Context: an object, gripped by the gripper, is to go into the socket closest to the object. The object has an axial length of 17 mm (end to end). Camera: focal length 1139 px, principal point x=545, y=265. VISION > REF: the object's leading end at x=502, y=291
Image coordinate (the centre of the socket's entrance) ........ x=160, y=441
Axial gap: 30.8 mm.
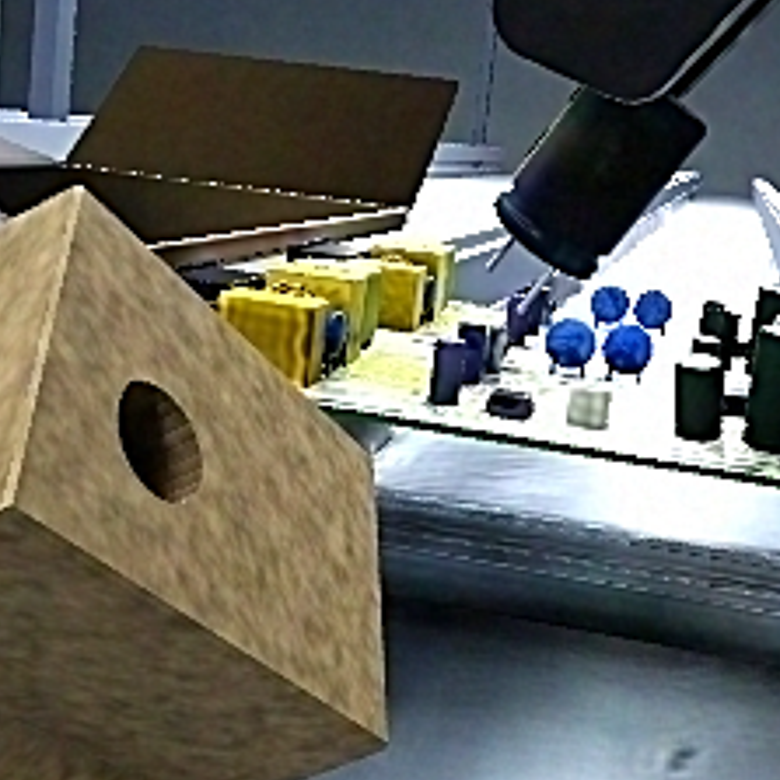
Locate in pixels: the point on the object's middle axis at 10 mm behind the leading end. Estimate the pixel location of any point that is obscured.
x=592, y=177
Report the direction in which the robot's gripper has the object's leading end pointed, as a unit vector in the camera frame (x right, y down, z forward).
[-0.61, 0.76, 0.23]
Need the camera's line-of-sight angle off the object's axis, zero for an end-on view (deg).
75 deg
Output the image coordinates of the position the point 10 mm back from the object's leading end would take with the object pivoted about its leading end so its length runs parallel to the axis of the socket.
x=634, y=231
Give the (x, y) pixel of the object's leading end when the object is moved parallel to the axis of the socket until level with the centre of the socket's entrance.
x=135, y=458
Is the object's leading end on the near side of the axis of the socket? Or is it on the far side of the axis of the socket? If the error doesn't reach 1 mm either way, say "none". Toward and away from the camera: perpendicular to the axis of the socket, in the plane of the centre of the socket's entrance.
near side
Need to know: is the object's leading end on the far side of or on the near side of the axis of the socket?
near side
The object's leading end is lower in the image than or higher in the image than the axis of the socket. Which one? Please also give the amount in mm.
lower, 0.4 mm
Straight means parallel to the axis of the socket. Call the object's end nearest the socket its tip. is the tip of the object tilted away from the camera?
yes
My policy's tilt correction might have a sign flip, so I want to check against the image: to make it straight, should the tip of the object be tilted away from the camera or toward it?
The tip should be tilted toward the camera.
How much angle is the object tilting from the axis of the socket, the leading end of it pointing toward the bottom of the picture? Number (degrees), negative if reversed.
26
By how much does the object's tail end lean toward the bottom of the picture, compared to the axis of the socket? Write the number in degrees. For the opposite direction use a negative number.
-26
